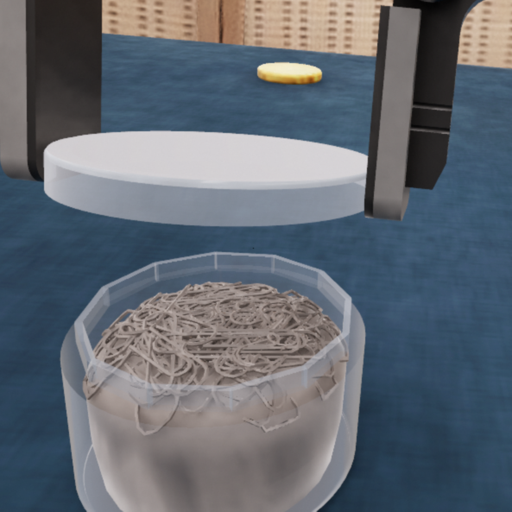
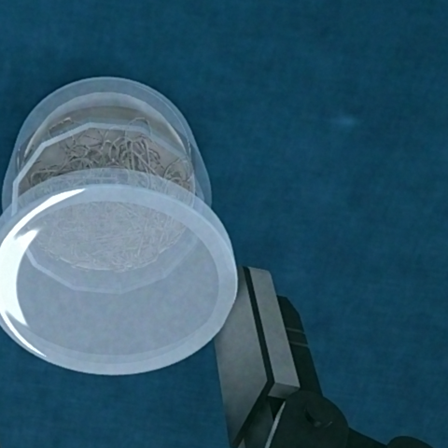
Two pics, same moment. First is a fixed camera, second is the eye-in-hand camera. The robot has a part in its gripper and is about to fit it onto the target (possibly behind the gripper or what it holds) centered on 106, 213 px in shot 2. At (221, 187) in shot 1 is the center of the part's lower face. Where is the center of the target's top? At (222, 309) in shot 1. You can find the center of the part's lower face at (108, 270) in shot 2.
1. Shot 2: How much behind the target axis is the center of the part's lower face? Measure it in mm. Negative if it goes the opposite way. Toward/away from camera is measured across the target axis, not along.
2.6

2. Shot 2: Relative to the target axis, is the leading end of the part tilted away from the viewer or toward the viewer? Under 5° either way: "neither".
Toward

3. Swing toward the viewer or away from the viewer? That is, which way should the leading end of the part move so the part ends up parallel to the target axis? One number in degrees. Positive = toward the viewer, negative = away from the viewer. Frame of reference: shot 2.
-9.5

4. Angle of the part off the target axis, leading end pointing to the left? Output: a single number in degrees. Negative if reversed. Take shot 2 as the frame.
-2.0

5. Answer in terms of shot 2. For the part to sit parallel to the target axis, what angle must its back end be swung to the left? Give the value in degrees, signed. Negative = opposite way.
-2.0
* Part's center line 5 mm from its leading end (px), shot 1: (222, 162)
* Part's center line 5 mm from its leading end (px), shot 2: (107, 284)
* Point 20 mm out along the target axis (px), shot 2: (107, 249)
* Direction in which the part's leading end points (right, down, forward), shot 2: [0.08, -0.56, 0.82]
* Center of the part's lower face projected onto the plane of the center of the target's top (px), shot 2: (106, 221)
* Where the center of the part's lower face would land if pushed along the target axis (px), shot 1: (222, 302)

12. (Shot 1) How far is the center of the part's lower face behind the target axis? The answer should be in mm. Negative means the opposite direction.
2.6
